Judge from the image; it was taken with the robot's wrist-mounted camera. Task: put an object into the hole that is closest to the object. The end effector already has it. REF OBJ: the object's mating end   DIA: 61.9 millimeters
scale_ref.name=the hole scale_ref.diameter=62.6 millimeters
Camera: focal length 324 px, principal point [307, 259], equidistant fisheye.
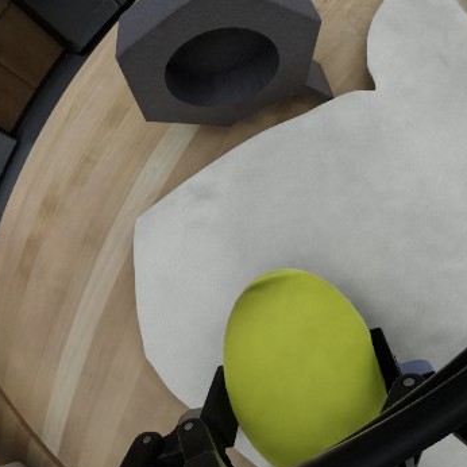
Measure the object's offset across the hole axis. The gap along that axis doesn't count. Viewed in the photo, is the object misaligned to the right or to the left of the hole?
Right

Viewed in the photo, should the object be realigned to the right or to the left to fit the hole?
Left

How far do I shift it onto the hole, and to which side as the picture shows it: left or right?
1 mm to the left

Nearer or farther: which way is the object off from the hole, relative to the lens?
Farther

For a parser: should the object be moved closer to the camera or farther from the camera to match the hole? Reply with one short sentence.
It should be moved closer to the camera.
